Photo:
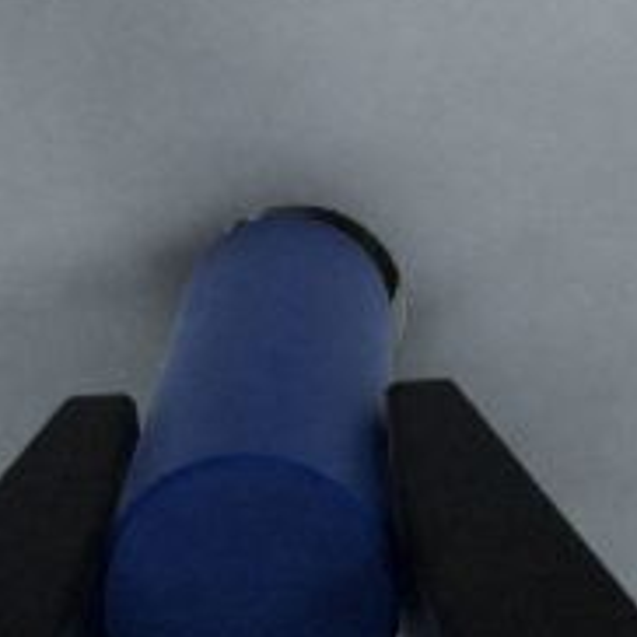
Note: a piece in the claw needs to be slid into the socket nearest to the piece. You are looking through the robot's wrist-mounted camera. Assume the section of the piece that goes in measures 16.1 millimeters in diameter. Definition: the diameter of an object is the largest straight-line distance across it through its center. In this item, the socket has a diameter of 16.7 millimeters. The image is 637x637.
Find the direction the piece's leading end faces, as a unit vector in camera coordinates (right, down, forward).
[0.05, -0.09, 0.99]
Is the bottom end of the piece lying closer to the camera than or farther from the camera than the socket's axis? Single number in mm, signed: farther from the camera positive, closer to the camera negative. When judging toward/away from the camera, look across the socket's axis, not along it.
0
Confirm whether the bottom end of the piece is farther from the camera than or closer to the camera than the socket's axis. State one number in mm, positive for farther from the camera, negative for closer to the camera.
0
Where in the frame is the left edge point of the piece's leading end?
(182, 307)
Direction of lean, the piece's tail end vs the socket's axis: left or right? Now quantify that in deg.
0 degrees
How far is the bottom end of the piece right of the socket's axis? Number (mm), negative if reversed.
-1
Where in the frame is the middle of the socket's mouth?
(298, 312)
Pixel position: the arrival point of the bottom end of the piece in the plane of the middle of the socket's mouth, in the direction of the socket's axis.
(287, 305)
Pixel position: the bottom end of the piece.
(286, 314)
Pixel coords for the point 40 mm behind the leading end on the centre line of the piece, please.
(264, 526)
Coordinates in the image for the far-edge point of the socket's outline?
(291, 417)
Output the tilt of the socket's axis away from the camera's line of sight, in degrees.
17 degrees
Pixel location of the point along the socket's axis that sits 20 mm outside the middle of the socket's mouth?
(293, 399)
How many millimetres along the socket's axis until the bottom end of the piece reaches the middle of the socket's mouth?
2 mm
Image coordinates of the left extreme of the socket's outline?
(190, 304)
